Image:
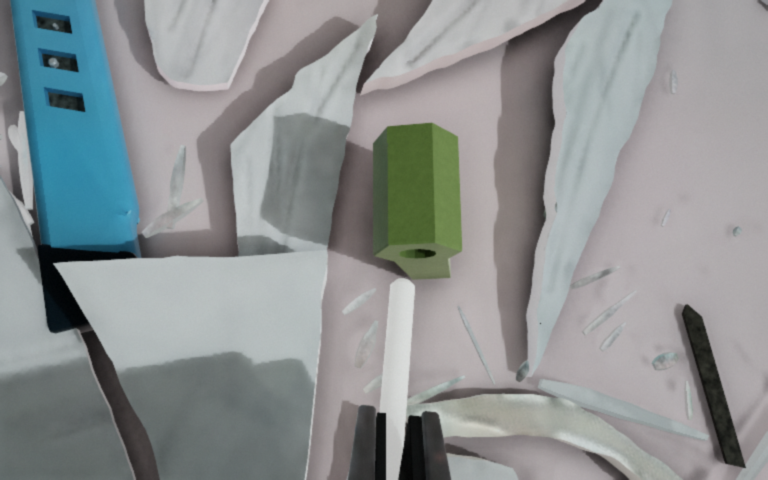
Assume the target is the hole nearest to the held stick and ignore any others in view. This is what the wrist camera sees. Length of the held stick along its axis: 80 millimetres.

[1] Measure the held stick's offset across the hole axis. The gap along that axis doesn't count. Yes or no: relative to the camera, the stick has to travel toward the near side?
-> Yes

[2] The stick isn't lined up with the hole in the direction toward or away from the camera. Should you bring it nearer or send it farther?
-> Nearer

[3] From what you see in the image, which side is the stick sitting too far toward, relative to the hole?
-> The left

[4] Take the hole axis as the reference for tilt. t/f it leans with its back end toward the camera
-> true

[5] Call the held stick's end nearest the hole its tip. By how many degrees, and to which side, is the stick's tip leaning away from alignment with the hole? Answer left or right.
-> 4.9 degrees, right
